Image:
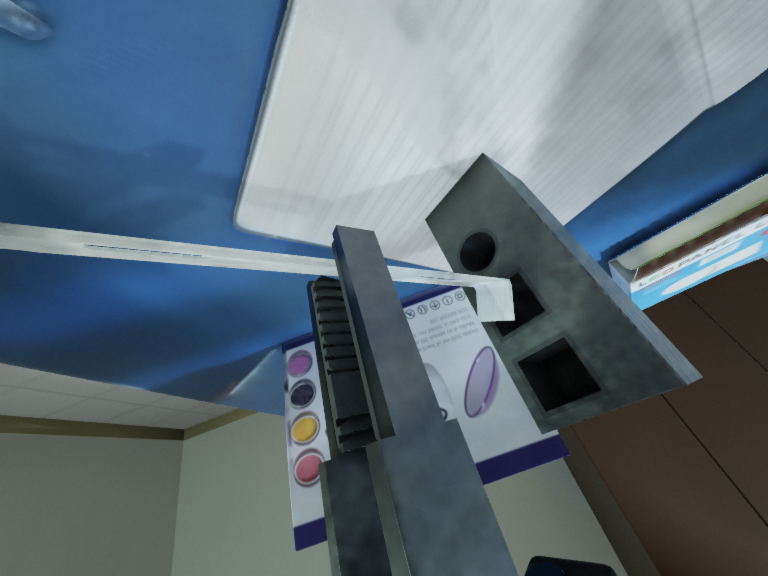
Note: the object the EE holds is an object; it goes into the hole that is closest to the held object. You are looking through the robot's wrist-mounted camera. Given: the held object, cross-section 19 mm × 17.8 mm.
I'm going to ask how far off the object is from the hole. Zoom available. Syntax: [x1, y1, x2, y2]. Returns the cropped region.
[360, 170, 590, 400]
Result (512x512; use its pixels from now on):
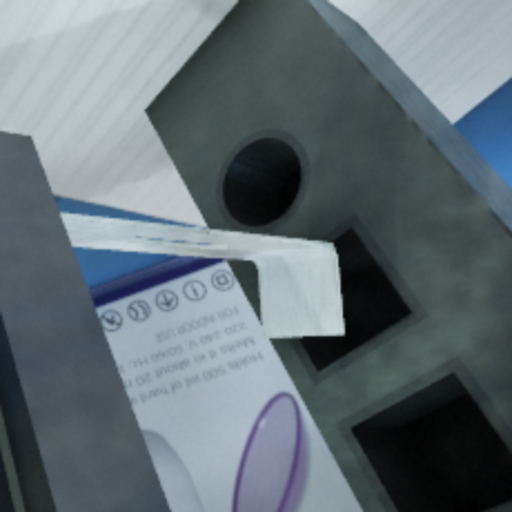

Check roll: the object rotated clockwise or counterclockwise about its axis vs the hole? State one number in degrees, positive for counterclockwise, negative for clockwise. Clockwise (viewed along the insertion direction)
-30

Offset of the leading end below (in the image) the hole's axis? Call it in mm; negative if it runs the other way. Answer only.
0.0

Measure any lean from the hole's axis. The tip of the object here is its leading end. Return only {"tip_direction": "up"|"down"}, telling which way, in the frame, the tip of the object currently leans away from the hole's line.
{"tip_direction": "up"}

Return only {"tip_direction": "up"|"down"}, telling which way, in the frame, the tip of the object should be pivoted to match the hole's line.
{"tip_direction": "down"}

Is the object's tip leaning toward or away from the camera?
It's leaning toward the camera.

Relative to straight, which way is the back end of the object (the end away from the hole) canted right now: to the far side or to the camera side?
Far side

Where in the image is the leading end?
(299, 293)

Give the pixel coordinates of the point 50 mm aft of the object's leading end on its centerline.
(101, 284)

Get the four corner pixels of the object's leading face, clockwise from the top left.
(259, 257), (336, 243), (344, 334), (265, 338)

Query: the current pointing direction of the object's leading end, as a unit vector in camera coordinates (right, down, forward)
[0.86, 0.05, 0.52]

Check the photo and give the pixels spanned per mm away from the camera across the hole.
4.4

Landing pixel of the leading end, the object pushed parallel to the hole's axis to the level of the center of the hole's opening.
(331, 299)

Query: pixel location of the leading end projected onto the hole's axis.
(302, 293)

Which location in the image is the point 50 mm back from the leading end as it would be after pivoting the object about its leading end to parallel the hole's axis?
(125, 260)

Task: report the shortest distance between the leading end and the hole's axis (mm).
0.8 mm
